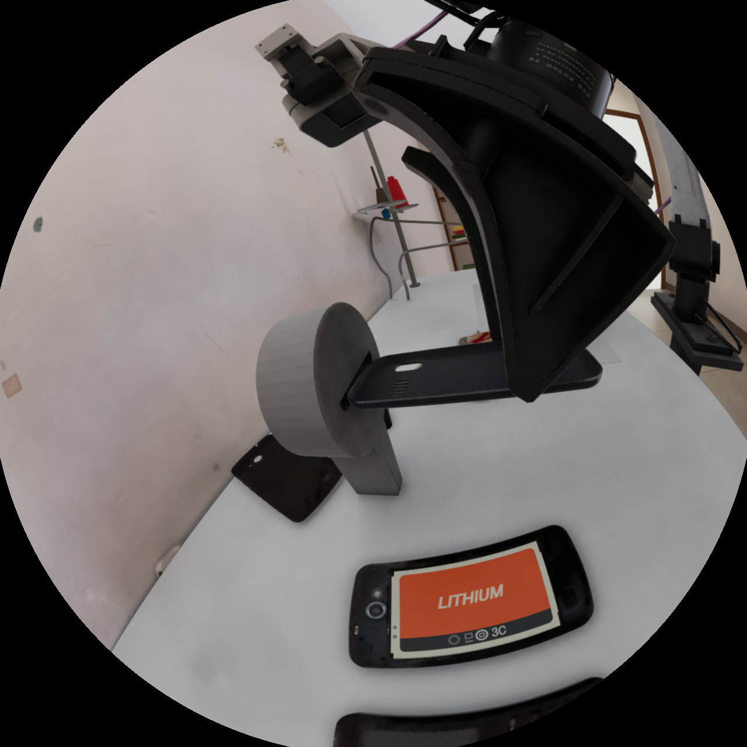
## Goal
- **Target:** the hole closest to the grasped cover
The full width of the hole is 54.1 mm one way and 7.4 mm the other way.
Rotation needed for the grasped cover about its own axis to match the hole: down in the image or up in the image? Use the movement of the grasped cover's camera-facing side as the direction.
down

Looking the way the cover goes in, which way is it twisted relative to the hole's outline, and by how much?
Clockwise, 5°

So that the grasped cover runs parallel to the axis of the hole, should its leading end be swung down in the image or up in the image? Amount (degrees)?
1° down

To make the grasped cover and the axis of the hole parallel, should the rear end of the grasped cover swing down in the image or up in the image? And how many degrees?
1° up

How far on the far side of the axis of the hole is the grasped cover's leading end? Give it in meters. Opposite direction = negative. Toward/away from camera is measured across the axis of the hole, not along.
-0.001

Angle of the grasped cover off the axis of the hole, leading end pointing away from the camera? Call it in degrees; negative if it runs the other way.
1
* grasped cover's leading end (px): (359, 381)
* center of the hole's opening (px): (358, 378)
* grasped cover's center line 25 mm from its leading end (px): (404, 376)
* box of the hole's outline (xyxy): [341, 351, 371, 411]
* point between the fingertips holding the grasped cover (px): (495, 357)
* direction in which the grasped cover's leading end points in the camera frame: [-0.92, 0.10, 0.38]

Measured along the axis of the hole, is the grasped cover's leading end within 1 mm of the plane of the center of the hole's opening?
yes
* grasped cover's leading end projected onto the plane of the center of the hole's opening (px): (358, 381)
